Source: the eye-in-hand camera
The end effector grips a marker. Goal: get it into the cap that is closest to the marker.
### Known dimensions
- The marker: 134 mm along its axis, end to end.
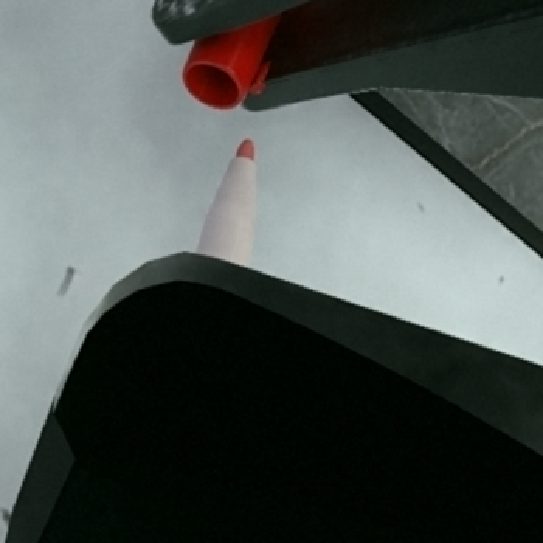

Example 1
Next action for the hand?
Swing the marker's rear end 9° left and 3° closer to the camera, pivoting on its leading end. Move the marker 9 mm left. Then guide it straight in.
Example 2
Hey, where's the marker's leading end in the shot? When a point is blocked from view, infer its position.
(248, 140)
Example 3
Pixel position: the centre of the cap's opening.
(212, 85)
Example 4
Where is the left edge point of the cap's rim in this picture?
(186, 73)
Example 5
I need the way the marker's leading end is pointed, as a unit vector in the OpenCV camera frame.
[0.21, -0.96, 0.21]
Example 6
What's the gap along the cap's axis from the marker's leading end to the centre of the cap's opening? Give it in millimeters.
5 mm
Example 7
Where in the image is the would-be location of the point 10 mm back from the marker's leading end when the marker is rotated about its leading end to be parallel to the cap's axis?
(226, 192)
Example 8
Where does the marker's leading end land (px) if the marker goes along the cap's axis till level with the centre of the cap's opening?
(260, 112)
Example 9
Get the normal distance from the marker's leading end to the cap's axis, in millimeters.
9
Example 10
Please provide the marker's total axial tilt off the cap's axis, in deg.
9
